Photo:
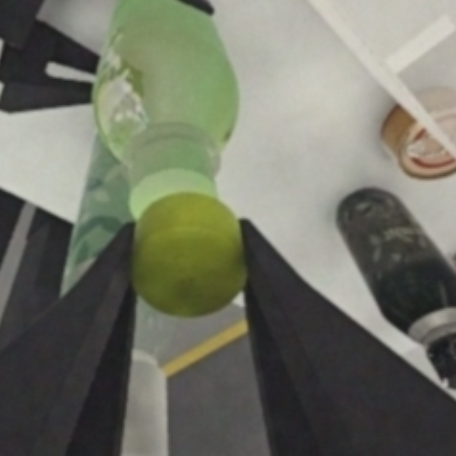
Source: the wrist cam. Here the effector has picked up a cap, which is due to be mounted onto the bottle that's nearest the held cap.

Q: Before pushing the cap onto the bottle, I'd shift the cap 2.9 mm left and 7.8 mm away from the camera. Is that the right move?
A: Not yet. That move goes the wrong way. Tilt the cap's rear end 4.4 deg right and 9.7 deg away from the camera, pivoting on its leading end. Shift the cap 2.9 mm left and 7.8 mm towards the camera. Then slide it straight on.
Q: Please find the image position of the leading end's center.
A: [187, 236]
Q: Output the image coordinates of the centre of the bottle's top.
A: [174, 202]
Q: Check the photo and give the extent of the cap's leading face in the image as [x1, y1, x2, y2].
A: [134, 192, 240, 275]
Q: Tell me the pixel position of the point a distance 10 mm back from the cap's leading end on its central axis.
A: [188, 265]
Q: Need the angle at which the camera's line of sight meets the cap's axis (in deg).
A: 44.1
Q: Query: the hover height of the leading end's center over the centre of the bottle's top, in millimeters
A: 5.6
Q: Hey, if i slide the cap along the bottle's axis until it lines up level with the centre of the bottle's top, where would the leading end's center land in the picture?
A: [185, 219]
